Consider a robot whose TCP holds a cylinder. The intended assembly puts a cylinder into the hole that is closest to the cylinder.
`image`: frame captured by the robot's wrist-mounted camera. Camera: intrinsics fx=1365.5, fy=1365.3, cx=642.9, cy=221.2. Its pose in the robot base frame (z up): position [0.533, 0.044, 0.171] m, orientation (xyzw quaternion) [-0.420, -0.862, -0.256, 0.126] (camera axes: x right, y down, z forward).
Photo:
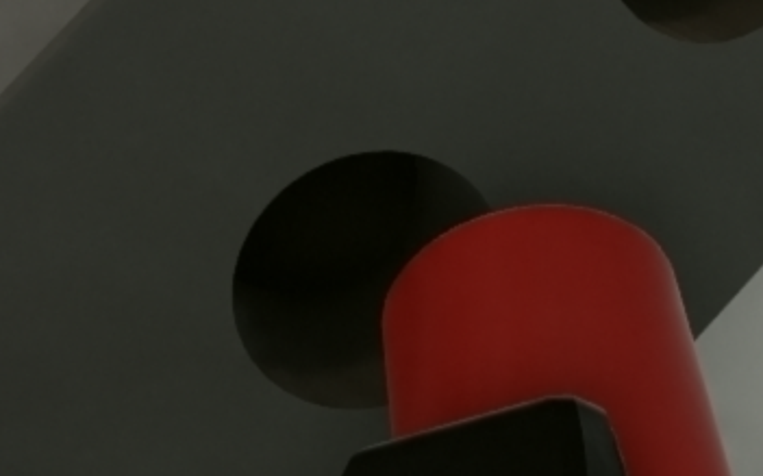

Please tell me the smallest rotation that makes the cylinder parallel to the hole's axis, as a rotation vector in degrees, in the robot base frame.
[8, -26, 0]
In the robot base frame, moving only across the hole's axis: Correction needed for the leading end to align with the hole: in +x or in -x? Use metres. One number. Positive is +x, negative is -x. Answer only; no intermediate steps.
+0.009
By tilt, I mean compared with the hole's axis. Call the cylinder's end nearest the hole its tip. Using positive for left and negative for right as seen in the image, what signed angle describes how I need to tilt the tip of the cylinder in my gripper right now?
12°
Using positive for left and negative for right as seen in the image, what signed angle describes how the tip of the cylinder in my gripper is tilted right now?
-12°
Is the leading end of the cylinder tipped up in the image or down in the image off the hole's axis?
Up
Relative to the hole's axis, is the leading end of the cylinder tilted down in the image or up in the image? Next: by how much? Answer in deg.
24° up
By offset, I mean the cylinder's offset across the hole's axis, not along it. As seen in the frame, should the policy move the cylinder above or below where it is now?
Below
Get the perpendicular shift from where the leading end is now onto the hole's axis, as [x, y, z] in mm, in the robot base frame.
[9.4, -4.7, 0.0]
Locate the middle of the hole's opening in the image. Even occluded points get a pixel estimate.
(374, 283)
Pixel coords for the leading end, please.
(529, 301)
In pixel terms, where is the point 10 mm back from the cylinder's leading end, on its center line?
(545, 387)
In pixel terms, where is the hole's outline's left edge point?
(232, 309)
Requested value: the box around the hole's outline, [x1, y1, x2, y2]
[232, 151, 506, 409]
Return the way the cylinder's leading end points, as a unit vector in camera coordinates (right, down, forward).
[-0.20, -0.71, 0.67]
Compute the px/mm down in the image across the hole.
9.0
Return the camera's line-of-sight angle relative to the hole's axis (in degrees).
27
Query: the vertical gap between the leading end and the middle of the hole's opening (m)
0.018
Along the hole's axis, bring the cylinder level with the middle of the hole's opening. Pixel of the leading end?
(465, 234)
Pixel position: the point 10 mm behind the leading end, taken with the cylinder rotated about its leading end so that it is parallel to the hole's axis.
(571, 346)
